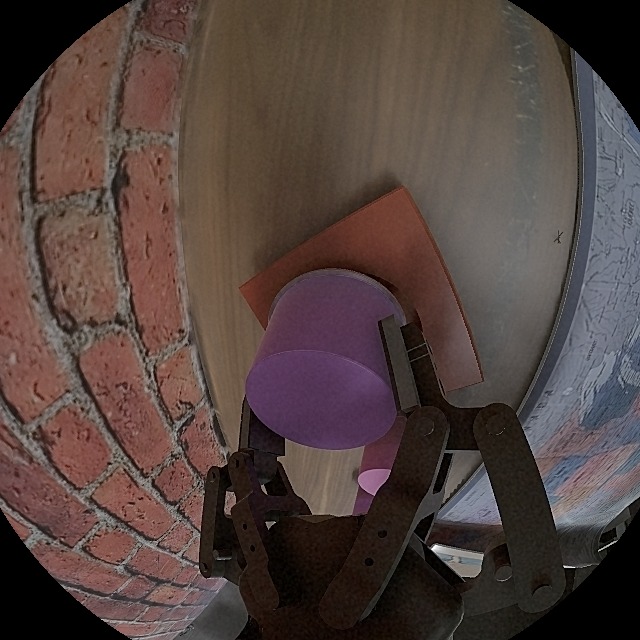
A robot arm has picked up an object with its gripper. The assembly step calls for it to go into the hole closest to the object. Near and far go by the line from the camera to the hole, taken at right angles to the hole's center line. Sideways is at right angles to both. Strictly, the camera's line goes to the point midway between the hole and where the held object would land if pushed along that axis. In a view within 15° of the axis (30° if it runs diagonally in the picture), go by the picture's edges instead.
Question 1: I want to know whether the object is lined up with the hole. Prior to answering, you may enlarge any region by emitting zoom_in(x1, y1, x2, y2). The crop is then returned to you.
zoom_in(240, 140, 540, 440)
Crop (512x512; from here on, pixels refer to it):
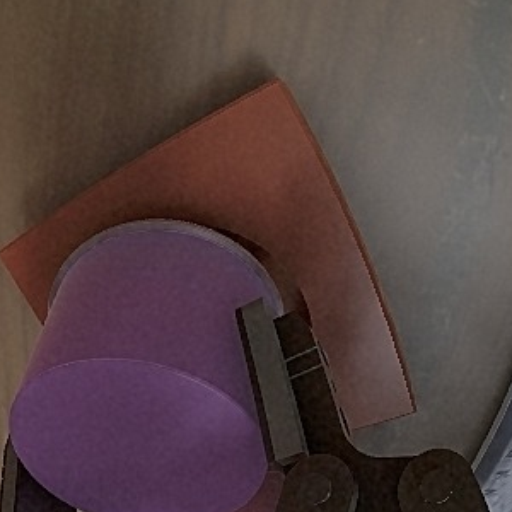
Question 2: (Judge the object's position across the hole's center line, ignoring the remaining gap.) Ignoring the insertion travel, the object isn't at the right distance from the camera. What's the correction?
Move it farther from the camera.
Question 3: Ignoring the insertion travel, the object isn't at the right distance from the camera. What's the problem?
It's too close to the camera.
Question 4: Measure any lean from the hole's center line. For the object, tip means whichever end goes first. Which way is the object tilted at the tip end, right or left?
Left
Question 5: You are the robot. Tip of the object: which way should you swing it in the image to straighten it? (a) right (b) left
a
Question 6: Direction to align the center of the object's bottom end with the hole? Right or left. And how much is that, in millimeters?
right, 10.0 mm
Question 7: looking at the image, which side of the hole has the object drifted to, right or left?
left
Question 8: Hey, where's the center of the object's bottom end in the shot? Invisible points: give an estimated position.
[164, 331]
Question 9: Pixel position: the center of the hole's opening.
[198, 335]
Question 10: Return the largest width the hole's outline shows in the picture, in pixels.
224 px
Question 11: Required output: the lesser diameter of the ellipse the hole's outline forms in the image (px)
190 px
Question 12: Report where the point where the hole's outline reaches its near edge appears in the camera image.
[256, 243]
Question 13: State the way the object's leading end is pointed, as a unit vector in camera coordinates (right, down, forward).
[0.18, -0.52, 0.84]
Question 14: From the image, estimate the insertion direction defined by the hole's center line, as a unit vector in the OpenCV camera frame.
[0.38, -0.43, 0.82]
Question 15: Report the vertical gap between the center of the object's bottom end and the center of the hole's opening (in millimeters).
13.3 mm
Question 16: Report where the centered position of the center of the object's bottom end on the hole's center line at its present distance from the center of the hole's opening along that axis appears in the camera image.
[186, 355]
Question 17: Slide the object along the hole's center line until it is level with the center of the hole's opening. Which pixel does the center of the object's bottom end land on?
[177, 313]
